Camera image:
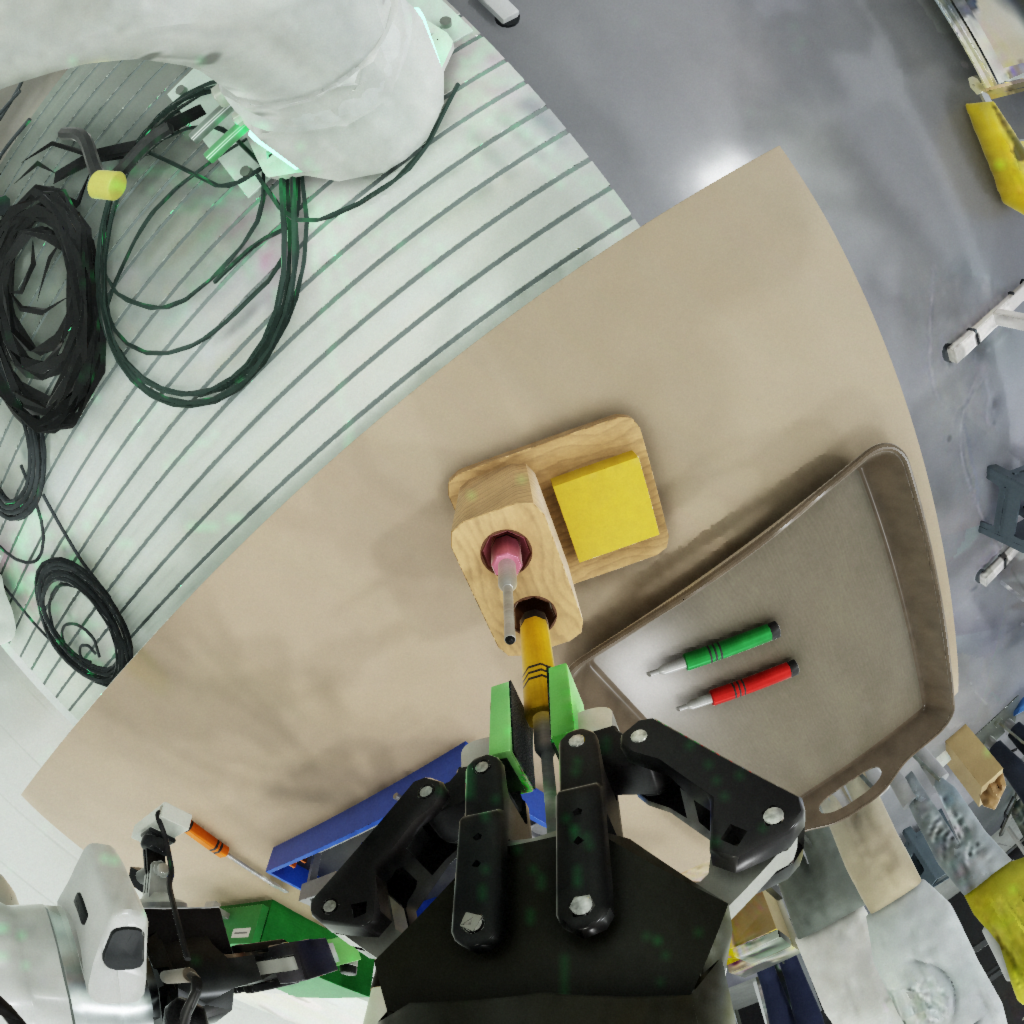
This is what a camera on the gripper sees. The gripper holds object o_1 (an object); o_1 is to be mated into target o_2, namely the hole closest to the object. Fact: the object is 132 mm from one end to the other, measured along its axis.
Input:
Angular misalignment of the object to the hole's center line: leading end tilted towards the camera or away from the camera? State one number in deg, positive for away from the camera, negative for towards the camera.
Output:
4

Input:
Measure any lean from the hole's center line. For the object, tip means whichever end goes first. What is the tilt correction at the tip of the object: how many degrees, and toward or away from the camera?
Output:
4° toward the camera

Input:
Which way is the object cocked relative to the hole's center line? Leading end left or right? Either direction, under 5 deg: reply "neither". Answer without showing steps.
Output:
neither

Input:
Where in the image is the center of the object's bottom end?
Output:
(533, 620)

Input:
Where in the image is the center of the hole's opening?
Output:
(532, 616)

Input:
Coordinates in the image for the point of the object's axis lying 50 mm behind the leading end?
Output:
(539, 679)

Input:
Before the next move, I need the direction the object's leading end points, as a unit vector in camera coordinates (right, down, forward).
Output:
[-0.01, -0.31, 0.95]

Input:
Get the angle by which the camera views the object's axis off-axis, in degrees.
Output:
30 deg

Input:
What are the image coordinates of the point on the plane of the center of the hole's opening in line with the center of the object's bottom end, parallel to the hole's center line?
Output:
(533, 617)

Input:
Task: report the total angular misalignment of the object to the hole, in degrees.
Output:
4 deg
